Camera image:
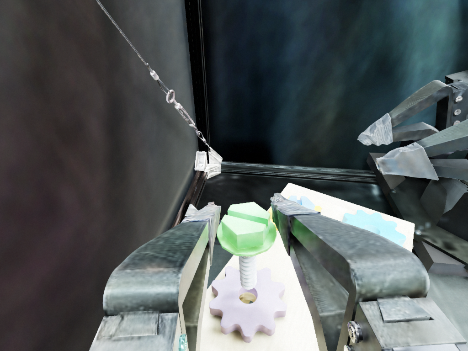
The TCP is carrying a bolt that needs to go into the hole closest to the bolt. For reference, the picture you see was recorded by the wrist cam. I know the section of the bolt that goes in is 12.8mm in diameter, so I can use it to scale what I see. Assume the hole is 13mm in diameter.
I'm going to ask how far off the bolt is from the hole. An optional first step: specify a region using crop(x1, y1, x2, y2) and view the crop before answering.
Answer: crop(190, 230, 300, 340)
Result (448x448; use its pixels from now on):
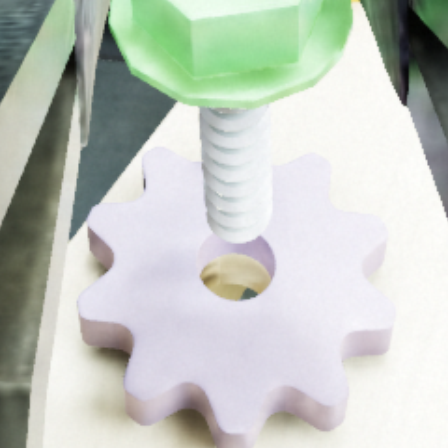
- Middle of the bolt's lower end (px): [238, 215]
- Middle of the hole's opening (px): [236, 262]
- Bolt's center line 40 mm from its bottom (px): [232, 49]
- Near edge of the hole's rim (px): [234, 300]
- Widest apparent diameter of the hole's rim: 79 px
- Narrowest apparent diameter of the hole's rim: 72 px
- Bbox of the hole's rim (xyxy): [196, 226, 275, 300]
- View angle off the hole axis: 31°
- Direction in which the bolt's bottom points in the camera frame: [0.05, 0.83, 0.56]
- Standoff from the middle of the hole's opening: 10.9 mm
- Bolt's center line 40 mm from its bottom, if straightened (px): [244, 51]
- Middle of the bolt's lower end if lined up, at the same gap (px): [237, 224]

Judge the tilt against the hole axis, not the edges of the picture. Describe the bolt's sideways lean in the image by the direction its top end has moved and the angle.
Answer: Left, 2°

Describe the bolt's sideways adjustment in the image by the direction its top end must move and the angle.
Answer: Right, 2°

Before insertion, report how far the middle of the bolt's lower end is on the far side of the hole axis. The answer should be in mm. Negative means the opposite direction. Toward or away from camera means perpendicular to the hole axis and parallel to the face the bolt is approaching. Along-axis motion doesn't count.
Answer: +1.8

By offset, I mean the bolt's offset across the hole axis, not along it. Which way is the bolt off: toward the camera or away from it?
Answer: Away from the camera, 1.8 mm.

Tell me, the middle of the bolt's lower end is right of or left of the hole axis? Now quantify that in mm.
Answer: Right, 0.2 mm
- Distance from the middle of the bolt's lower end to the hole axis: 1.8 mm
